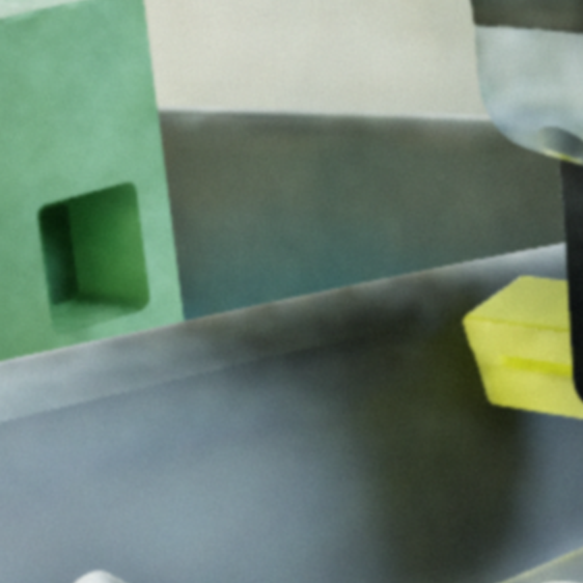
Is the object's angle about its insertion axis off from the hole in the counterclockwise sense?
Yes.

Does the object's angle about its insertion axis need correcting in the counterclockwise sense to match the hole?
No.

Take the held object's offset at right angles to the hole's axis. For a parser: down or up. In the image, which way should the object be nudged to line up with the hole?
up

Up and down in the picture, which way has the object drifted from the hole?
Down
